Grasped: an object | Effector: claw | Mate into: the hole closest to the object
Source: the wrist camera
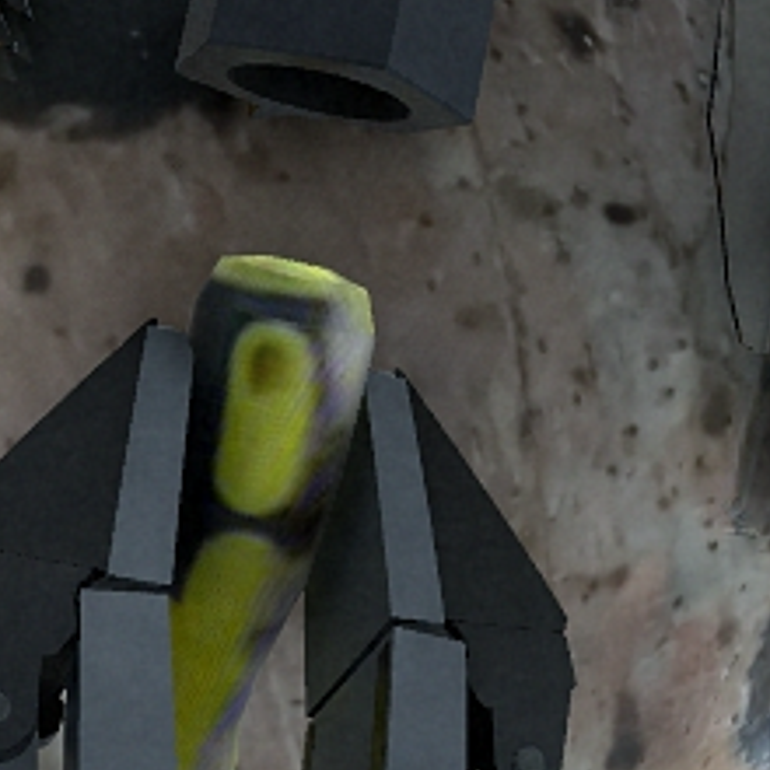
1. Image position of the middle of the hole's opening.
(318, 94)
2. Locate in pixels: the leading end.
(296, 262)
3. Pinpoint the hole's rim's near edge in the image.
(322, 71)
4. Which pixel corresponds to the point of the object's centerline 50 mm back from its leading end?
(217, 613)
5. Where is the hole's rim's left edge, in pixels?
(224, 75)
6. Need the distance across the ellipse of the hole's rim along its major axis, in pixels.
192 px
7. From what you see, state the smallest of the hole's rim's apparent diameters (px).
41 px
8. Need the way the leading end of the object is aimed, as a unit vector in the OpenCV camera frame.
[0.20, -0.94, -0.29]
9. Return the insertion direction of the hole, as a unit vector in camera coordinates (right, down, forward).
[0.20, -0.94, -0.27]
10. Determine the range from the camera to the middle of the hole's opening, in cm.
10.4 cm
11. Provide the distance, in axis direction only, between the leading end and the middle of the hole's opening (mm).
23 mm
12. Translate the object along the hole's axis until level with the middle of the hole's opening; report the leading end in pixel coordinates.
(333, 90)
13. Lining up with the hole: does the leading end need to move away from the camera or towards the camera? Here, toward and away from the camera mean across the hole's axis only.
away
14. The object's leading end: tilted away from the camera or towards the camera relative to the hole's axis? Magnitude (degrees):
towards, 1°
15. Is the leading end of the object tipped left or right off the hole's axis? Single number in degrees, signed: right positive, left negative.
0
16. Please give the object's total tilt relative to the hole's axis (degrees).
1°
